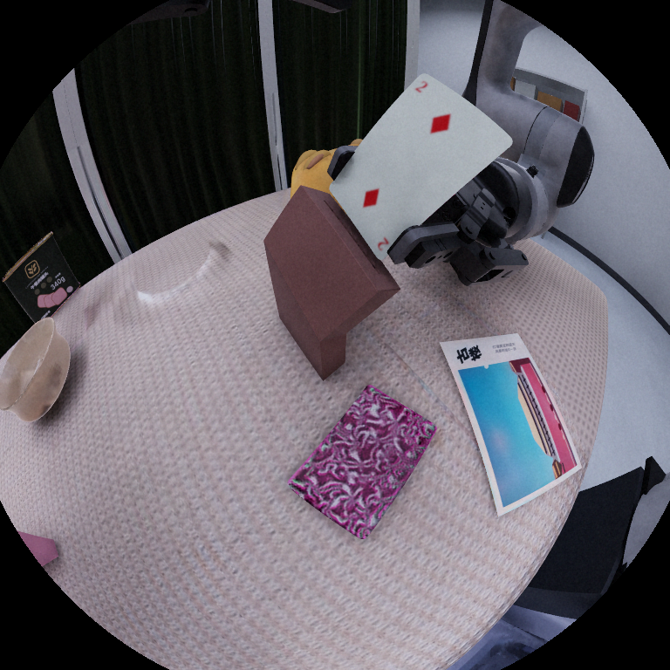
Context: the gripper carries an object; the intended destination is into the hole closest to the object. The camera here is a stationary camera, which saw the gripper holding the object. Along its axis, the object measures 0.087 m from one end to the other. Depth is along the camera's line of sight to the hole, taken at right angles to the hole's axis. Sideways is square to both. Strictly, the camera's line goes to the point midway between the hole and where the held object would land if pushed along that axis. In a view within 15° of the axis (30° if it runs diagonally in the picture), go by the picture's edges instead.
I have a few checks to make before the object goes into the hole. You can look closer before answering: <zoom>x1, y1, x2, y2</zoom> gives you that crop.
<zoom>250, 70, 500, 320</zoom>
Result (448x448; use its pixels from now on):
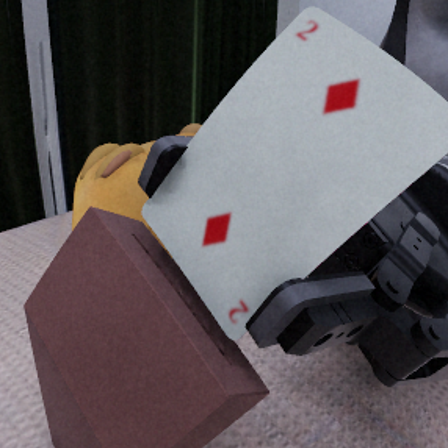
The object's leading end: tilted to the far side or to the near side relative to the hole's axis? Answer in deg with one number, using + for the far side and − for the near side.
8
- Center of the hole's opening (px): (178, 292)
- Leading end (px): (182, 271)
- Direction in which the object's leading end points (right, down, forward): [-0.53, 0.43, 0.74]
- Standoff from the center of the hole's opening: 6.4 mm
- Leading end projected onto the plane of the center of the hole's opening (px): (169, 285)
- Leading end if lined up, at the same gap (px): (191, 278)
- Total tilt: 8°
